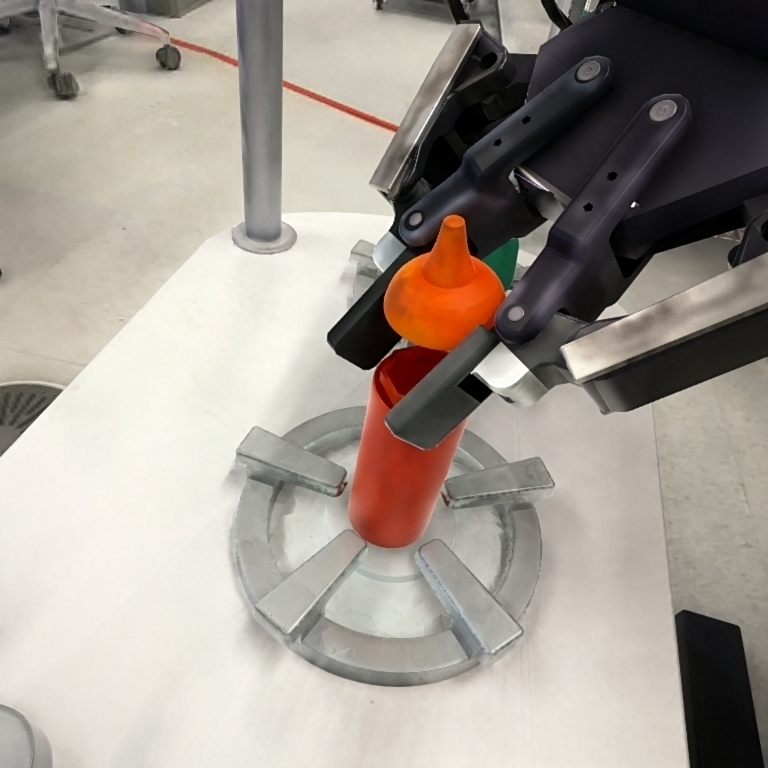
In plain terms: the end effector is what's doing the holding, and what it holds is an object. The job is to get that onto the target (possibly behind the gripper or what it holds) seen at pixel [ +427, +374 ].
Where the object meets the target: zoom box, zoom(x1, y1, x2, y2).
zoom(280, 120, 600, 440)
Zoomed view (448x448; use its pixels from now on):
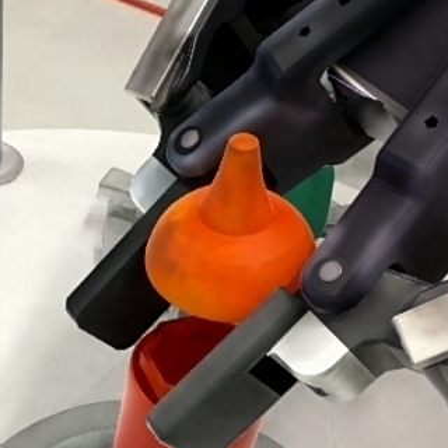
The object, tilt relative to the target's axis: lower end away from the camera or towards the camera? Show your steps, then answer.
Lower end at (231, 262)
20 mm back along its center line: (237, 180)
If it were straight, that would be at (250, 176)
The difference has a component of 5.1 px towards the camera
At about 2.8 px/mm, that's 5.1 / 2.8 = 1.8 mm
Its top leans asin(1.8 / 20) = 5° that way, so its lower end points away from the camera
So: Away
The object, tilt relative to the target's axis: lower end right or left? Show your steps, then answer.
Lower end at (231, 262)
20 mm back along its center line: (237, 180)
If it were straight, that would be at (250, 176)
The difference has a component of 12.2 px left
At about 5.37 px/mm, that's 12.2 / 5.37 = 2.3 mm
Its top leans asin(2.3 / 20) = 7° that way, so its lower end points right
So: Right
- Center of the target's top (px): (206, 356)
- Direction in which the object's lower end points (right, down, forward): [0.02, 0.66, 0.75]
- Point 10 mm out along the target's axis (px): (213, 323)
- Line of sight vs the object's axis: 49 degrees
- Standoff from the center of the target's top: 28.4 mm
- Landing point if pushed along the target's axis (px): (209, 361)
